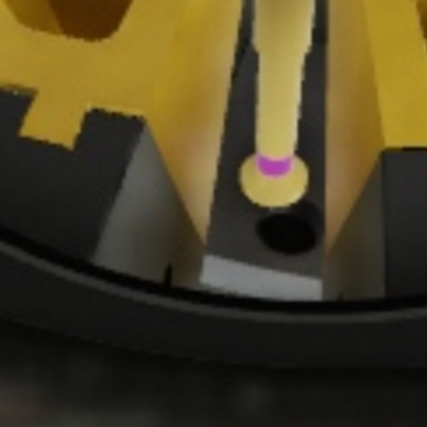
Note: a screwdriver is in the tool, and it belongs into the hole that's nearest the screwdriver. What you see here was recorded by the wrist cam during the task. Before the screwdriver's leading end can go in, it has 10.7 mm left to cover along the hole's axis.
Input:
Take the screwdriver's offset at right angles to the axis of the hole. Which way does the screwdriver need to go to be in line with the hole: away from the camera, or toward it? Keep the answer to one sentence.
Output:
It needs to go toward the camera.
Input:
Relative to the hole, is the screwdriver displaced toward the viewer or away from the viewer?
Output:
Away from the viewer
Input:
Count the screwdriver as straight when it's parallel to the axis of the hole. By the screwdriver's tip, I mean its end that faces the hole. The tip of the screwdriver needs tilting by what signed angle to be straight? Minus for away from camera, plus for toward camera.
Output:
-9°
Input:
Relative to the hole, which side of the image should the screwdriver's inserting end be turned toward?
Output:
Left
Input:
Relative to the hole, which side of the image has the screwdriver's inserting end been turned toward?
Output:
Right
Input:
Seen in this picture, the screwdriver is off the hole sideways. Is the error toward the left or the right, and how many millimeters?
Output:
Toward the left, 6.6 mm
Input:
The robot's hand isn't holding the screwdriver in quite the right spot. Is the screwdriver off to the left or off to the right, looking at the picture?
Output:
It's off to the left.
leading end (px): [273, 183]
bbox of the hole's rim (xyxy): [255, 196, 325, 254]
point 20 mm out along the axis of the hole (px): [302, 198]
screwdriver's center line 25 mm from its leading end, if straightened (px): [286, 140]
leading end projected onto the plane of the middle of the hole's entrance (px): [268, 198]
